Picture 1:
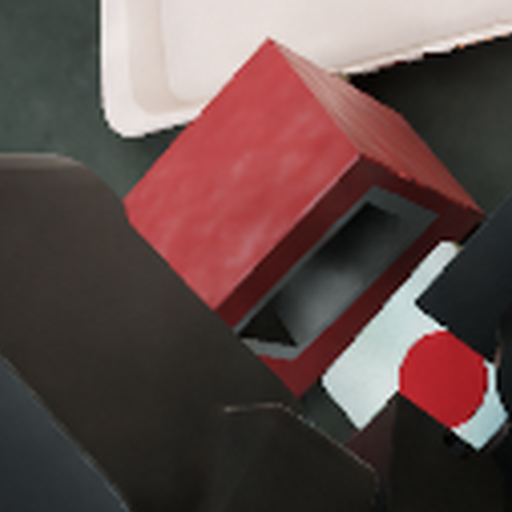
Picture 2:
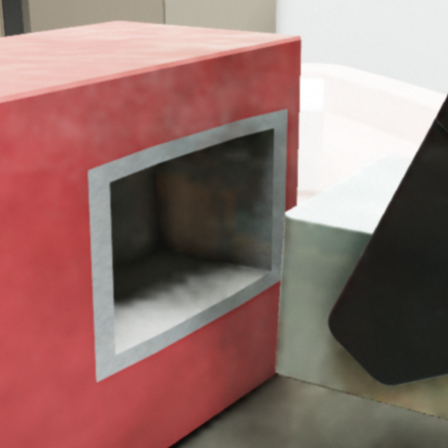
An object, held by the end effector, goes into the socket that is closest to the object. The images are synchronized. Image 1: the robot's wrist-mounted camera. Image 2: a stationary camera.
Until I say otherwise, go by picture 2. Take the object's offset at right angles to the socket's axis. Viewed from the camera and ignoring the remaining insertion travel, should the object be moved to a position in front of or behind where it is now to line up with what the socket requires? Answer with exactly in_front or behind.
in_front
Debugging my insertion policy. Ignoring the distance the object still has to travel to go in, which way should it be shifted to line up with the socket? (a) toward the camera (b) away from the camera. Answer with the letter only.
a
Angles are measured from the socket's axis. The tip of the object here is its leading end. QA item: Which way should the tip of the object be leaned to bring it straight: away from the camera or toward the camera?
The tip should be leaned 5° away from the camera.
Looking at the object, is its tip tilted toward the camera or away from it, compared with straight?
toward
